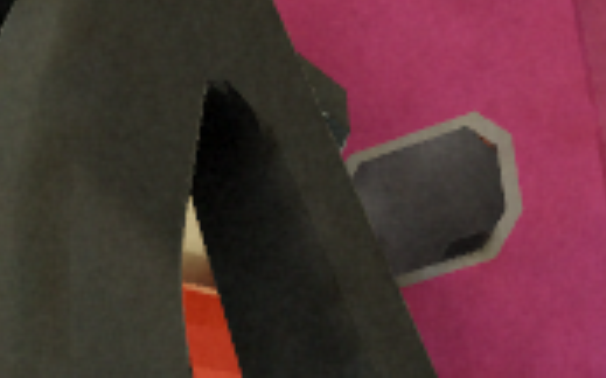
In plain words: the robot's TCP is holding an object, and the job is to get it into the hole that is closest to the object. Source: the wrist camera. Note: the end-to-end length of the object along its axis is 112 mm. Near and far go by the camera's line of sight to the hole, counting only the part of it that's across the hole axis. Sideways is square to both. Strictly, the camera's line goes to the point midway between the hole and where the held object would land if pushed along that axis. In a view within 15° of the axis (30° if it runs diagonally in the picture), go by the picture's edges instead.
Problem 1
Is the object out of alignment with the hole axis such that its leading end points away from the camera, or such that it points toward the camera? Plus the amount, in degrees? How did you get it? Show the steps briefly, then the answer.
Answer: If it were straight, the object would be seen about 41° from end-on
It's seen about 46° from end-on
Its back end leans 46 - 41 = 5° away from the camera, so its leading end points toward the camera
Answer: Toward, 5°
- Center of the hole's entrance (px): (419, 204)
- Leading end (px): (303, 145)
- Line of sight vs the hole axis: 39°
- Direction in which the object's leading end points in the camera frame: [0.65, 0.54, 0.54]
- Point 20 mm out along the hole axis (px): (268, 72)
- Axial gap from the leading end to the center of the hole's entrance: 13.3 mm
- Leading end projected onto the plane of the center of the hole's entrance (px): (402, 230)
